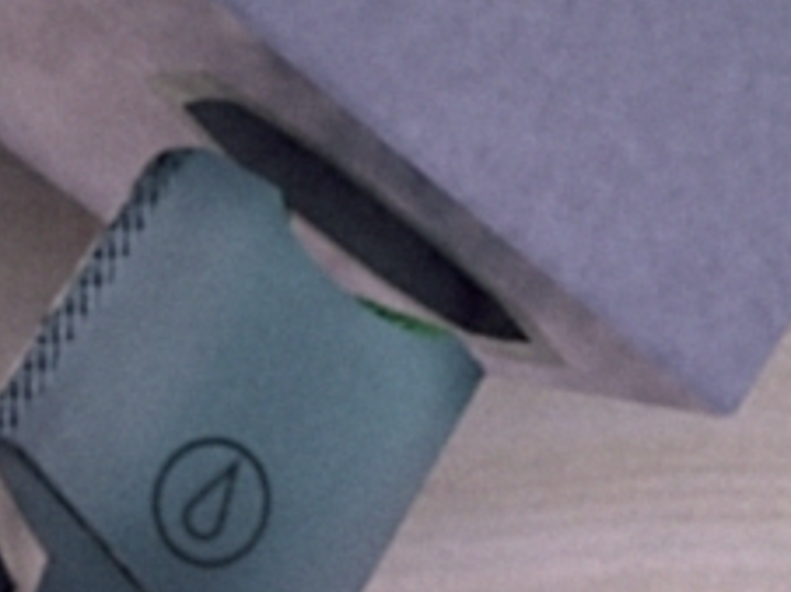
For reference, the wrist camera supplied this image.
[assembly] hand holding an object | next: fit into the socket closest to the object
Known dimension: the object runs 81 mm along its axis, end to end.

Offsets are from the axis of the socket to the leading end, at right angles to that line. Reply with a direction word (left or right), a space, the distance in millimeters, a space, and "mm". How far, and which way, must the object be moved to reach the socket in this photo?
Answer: right 1 mm
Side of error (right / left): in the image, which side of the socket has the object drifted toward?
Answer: Left
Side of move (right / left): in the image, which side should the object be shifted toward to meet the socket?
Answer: Right
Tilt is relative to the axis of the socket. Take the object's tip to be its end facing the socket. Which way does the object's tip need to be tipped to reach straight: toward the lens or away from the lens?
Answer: Toward the lens, by 5°.
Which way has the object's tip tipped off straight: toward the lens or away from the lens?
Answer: Away from the lens, by 5°.
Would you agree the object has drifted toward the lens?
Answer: Yes
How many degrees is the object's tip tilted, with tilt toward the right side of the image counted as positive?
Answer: -2°
